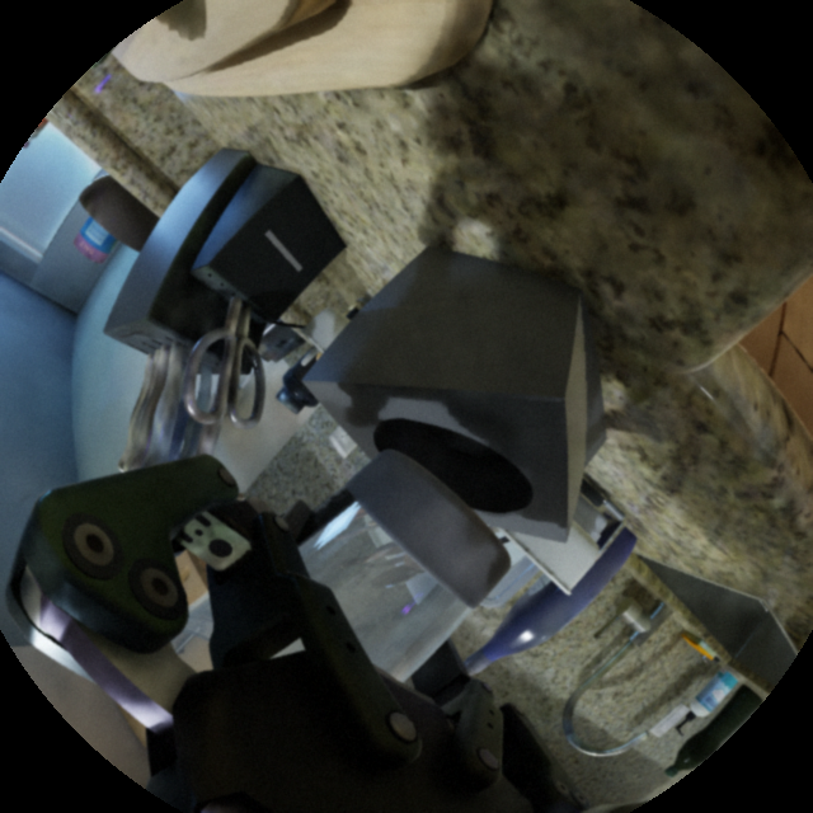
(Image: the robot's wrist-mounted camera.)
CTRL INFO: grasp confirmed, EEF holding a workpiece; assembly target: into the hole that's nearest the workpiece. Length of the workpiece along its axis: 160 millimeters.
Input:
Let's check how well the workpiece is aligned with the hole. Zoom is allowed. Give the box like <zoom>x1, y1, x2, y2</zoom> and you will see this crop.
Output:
<zoom>210, 323, 700, 813</zoom>
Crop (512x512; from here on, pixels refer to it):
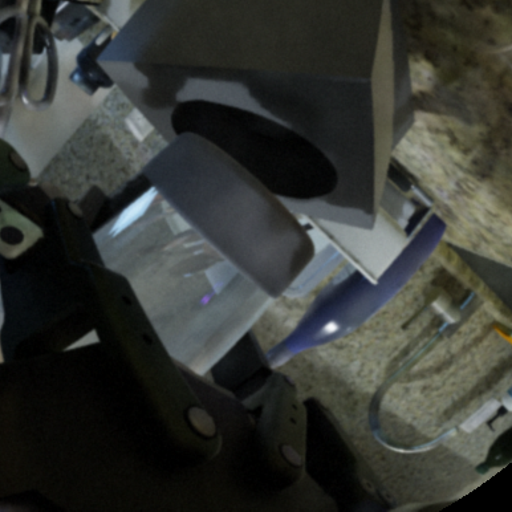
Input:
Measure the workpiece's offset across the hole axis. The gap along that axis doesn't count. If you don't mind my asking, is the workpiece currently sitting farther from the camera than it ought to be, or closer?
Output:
closer
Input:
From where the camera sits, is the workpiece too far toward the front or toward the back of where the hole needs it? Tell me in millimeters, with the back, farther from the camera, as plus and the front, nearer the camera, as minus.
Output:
-5.5 mm
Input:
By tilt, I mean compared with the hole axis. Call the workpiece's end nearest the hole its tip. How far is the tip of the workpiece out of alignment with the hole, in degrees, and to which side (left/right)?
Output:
19 degrees, right
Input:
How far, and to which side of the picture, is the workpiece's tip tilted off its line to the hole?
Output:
19° to the right
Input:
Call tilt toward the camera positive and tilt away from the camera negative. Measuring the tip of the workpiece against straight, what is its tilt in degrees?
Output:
+7°
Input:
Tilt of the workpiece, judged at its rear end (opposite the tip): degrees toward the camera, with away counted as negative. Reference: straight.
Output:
-7°
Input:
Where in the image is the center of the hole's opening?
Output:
(250, 157)
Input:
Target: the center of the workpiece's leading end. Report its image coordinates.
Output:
(249, 193)
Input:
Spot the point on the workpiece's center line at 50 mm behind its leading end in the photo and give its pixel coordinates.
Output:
(161, 278)
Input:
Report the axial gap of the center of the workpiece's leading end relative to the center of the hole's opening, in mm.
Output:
16.6 mm
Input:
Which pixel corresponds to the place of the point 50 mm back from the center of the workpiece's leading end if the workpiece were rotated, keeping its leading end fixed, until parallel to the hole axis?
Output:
(194, 304)
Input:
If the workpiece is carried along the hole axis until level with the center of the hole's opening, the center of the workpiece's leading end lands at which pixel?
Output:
(264, 158)
